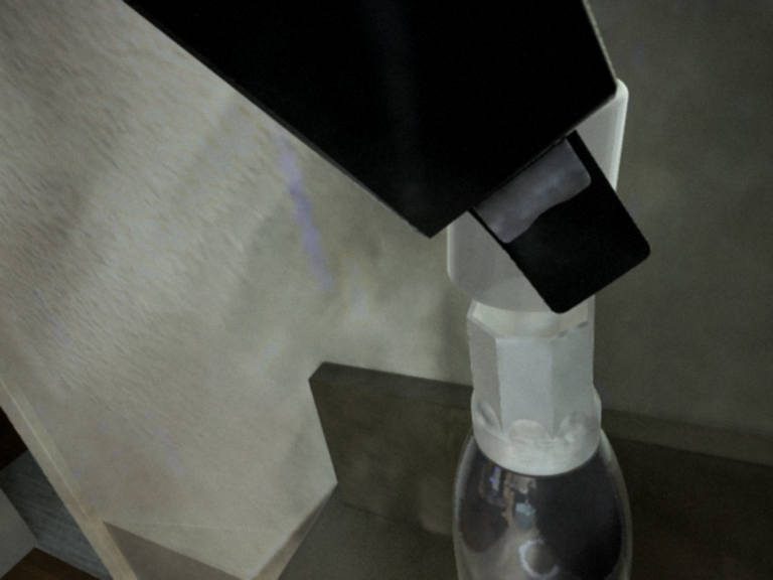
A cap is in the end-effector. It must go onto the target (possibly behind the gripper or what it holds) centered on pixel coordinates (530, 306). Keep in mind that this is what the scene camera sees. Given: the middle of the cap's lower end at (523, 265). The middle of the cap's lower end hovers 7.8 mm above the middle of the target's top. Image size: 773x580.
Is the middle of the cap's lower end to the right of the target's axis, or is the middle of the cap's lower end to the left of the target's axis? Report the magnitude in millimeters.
1.1 mm left
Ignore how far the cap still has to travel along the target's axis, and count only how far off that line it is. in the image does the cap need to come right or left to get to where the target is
right
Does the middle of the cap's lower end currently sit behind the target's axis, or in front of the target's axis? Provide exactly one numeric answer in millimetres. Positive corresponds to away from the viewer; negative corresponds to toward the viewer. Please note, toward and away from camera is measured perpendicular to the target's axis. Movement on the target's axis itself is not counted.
5.6
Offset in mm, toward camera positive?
-5.6 mm
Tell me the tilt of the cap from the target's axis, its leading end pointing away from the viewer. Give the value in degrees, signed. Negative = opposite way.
6
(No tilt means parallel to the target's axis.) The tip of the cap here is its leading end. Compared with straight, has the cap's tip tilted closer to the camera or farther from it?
Farther from the camera.
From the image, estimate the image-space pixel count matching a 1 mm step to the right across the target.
4.4
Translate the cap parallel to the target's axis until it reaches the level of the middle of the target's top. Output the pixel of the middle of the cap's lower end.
(524, 294)
